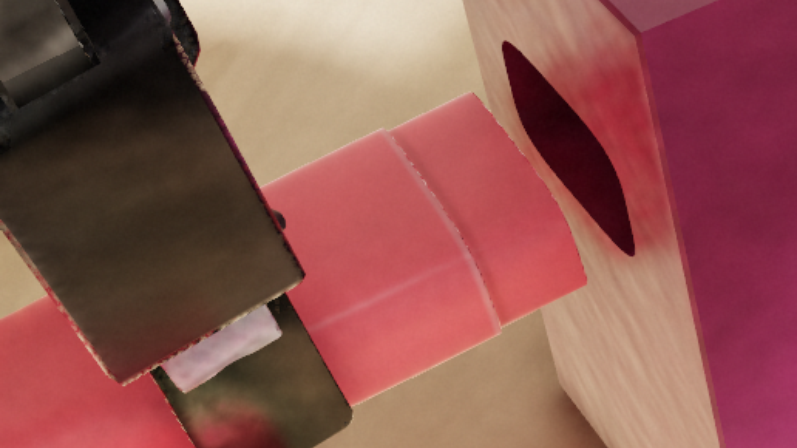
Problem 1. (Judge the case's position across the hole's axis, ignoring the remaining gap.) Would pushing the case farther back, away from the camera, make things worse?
Yes

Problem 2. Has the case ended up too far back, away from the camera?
Yes

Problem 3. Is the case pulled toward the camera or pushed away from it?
pushed

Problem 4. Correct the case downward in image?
No

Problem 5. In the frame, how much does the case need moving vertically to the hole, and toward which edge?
3.1 mm, toward the top edge

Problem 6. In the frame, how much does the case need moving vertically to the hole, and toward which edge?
3.1 mm, toward the top edge

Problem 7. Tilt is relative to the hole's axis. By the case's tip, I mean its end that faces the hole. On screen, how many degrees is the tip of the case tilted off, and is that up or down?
3°, up

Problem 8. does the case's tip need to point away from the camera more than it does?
yes

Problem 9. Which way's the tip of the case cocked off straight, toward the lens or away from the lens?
Toward

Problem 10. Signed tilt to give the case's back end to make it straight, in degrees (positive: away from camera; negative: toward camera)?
-4°
